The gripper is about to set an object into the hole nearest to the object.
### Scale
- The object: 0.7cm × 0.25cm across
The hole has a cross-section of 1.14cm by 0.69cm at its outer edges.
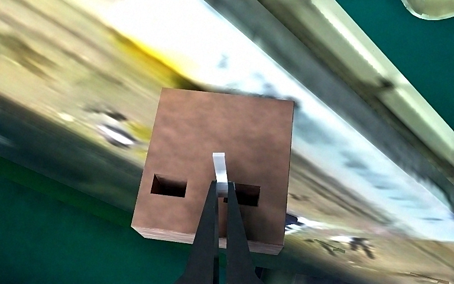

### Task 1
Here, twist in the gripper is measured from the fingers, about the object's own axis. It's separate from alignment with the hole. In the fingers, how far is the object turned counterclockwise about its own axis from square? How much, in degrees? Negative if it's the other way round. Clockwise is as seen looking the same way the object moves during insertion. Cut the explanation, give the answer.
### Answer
-1
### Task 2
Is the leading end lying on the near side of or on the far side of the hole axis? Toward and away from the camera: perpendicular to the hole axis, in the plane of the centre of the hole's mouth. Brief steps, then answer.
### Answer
Leading end at (223, 193), hole at (241, 194)
Gap along the axis ≈ 3.5 mm
Pushed straight in, it lands at (224, 196)
Its miss has a component of 2.0 px to the near side
Scale that way ≈ 3.0 px/mm
Offset = 2.0 / 3.0 = 0.7 mm
Final answer: near side
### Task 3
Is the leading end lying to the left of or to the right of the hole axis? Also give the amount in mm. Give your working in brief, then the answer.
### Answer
Leading end at (223, 193), hole at (241, 194)
Gap along the axis ≈ 3.5 mm
Pushed straight in, it lands at (224, 196)
Its miss has a component of 17.8 px left
Scale that way ≈ 3.09 px/mm
Offset = 17.8 / 3.09 = 5.8 mm
Final answer: left, 5.8 mm
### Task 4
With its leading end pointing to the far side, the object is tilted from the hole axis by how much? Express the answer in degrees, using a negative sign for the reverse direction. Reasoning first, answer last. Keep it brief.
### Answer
If it were straight, the object would be seen about 16° from end-on
It's seen about 19° from end-on
Its back end leans 19 - 16 = 3° to the far side, so its leading end points to the near side
Final answer: -3
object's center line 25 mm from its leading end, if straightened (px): (221, 166)
